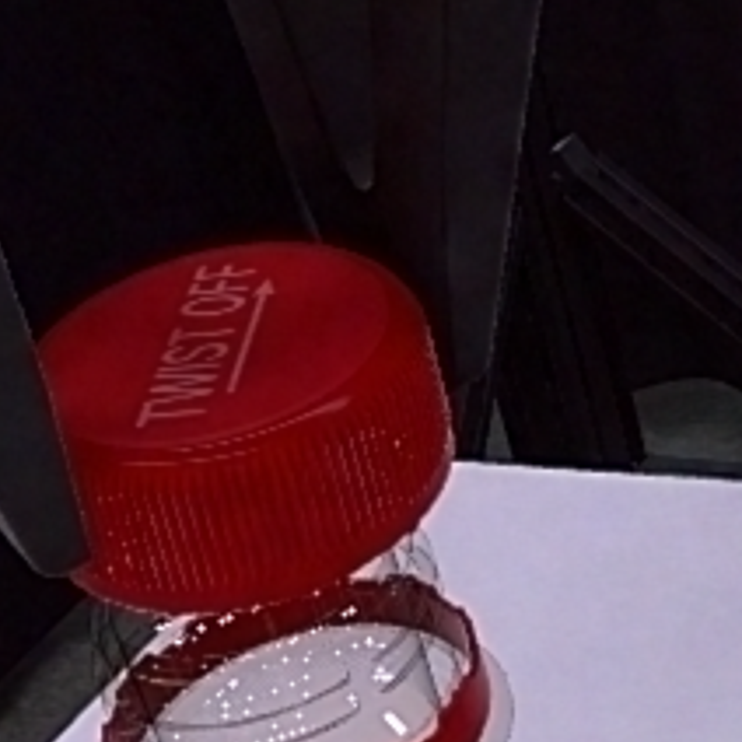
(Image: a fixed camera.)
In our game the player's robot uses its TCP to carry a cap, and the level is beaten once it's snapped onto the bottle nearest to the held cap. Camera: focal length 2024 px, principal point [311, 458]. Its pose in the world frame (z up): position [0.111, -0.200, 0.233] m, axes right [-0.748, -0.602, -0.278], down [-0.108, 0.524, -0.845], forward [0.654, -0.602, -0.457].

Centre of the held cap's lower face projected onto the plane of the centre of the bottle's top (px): [278, 565]
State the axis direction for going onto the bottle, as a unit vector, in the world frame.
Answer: [0.00, 0.00, -1.00]
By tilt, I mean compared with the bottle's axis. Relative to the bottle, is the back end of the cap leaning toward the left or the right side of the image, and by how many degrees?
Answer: Toward the right side, 3 degrees
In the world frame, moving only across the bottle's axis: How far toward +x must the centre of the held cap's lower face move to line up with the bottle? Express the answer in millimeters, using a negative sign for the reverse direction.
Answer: 2.8
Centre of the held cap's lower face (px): [251, 485]
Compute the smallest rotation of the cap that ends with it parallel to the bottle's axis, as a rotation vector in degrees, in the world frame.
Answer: [2, 7, 0]
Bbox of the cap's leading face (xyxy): [51, 369, 454, 620]
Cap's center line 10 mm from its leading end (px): [218, 371]
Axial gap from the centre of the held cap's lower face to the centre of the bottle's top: 7.0 mm
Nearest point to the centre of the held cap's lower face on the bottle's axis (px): [216, 486]
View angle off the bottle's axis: 61°
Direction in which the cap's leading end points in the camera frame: [0.21, 0.80, 0.56]
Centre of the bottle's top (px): [244, 565]
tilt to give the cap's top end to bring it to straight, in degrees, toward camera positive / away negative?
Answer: -7°
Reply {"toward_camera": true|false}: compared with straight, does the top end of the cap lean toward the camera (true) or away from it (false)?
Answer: {"toward_camera": true}
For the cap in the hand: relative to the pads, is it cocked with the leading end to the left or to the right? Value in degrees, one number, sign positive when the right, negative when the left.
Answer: 0
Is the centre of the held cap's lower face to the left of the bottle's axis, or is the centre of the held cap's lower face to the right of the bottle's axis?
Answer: Right
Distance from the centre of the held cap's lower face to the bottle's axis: 2.9 mm
